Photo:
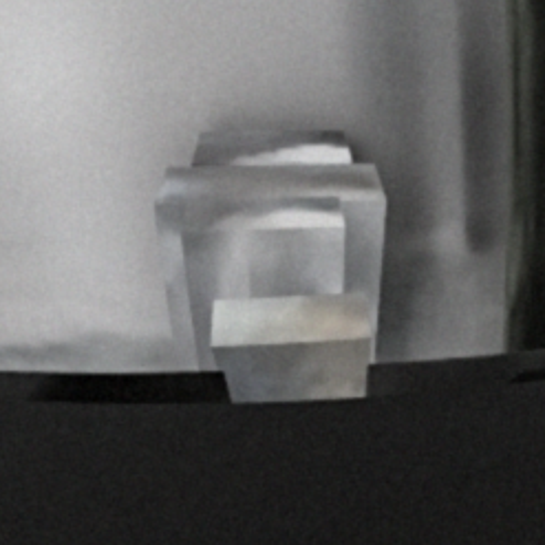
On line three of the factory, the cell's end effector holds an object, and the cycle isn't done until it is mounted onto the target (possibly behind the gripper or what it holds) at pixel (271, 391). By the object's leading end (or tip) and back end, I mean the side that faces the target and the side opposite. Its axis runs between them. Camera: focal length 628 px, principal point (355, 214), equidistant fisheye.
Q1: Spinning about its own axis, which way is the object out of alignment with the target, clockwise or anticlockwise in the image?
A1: It's out anticlockwise.

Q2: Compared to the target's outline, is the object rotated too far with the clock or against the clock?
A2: against

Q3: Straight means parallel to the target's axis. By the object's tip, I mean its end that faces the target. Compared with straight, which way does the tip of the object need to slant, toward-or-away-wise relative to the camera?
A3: Away from the camera

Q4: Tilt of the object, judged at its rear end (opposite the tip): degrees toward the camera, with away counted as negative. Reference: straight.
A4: -15°

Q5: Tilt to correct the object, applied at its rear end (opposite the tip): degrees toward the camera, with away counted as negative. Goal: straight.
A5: 15°

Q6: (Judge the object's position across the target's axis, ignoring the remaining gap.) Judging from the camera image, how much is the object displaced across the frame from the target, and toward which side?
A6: 5 mm toward the right

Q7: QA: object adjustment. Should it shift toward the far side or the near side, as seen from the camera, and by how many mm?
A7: Far side, 13 mm

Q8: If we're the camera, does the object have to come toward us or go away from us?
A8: away from us
